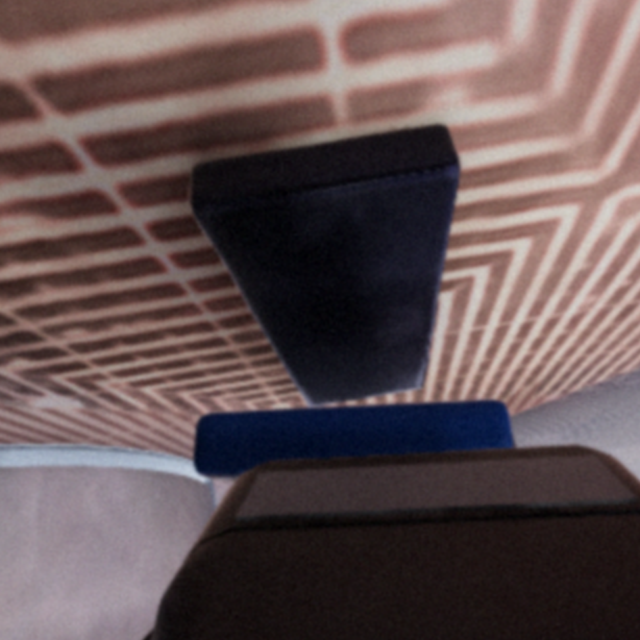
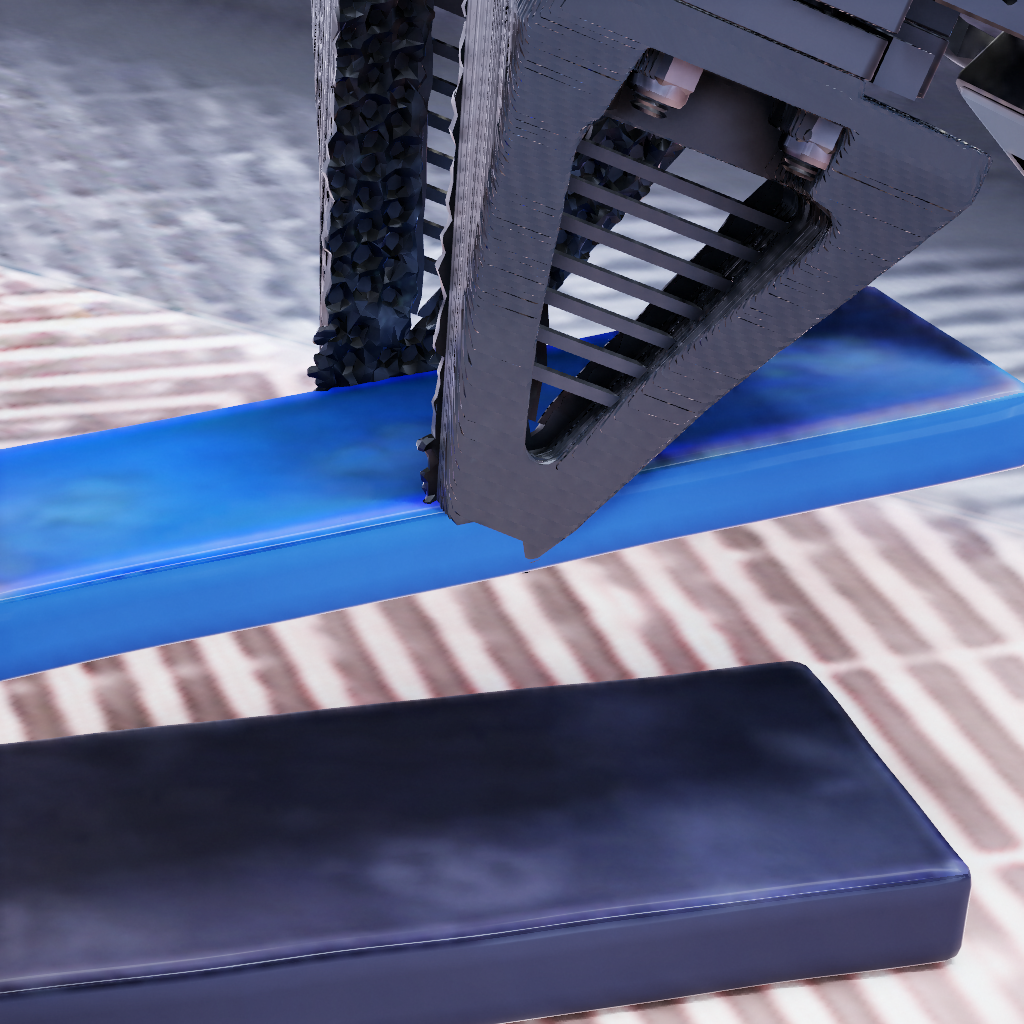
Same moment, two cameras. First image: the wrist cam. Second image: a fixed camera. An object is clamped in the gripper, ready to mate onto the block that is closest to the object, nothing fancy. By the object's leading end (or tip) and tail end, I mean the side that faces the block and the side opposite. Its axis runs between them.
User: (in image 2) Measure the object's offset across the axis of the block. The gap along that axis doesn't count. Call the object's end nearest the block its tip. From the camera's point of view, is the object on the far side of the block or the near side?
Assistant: The far side

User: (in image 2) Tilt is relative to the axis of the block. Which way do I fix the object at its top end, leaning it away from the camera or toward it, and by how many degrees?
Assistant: Toward the camera, 4°

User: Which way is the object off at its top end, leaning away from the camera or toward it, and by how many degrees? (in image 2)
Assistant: Away from the camera, 4°

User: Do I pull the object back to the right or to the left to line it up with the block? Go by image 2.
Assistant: left

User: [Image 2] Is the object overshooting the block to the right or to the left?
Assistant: right

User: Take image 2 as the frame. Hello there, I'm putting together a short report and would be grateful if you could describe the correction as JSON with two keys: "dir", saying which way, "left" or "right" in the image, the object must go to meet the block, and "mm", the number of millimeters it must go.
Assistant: {"dir": "left", "mm": 4.0}

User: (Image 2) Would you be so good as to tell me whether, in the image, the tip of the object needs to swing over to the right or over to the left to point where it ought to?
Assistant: It needs to swing 9° over to the left.
